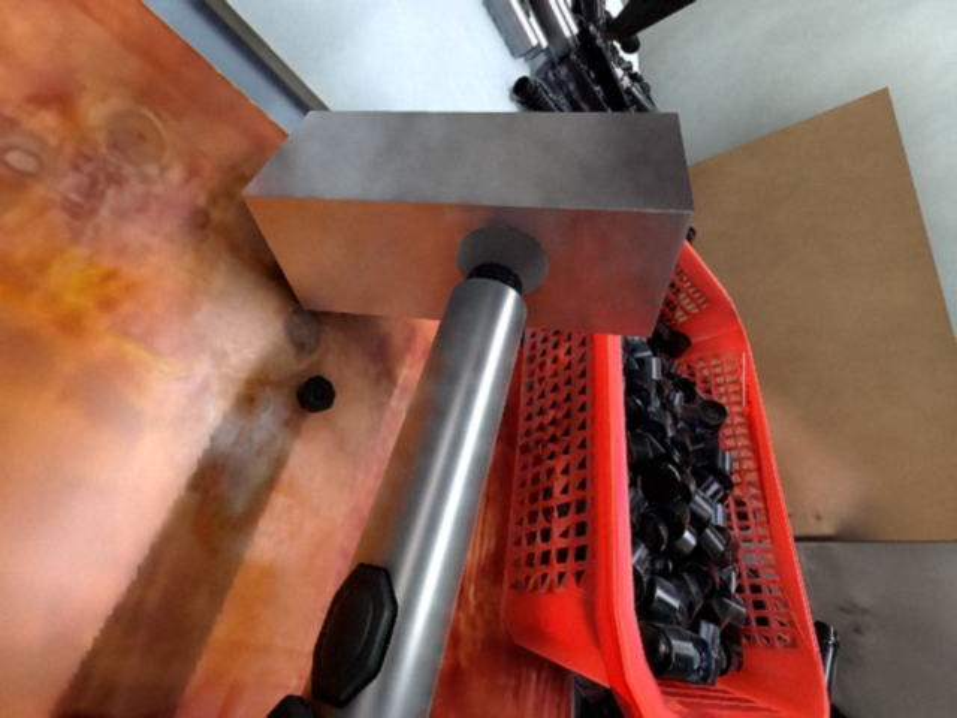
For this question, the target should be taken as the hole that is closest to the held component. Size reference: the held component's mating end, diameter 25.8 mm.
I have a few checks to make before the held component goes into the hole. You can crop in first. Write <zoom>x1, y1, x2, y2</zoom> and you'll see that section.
<zoom>310, 120, 770, 580</zoom>
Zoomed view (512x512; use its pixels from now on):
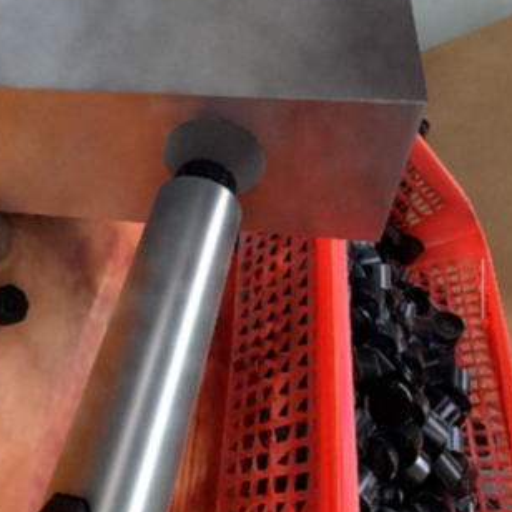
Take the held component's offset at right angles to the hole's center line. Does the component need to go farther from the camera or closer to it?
Closer to the camera, by 5.1 mm.
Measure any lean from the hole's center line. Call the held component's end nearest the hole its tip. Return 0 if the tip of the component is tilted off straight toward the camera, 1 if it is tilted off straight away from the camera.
0
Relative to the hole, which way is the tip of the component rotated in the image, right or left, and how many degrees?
Right, 4 degrees
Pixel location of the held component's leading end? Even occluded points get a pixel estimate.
[207, 178]
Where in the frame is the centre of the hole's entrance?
[213, 160]
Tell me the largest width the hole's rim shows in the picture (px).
103
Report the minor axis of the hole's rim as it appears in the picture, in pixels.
78
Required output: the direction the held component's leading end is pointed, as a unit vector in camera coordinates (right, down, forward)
[0.24, -0.81, 0.53]
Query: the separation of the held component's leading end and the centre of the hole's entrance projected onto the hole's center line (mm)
3.0
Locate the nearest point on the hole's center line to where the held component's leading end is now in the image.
[212, 167]
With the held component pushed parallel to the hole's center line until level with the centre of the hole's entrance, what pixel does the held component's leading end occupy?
[208, 172]
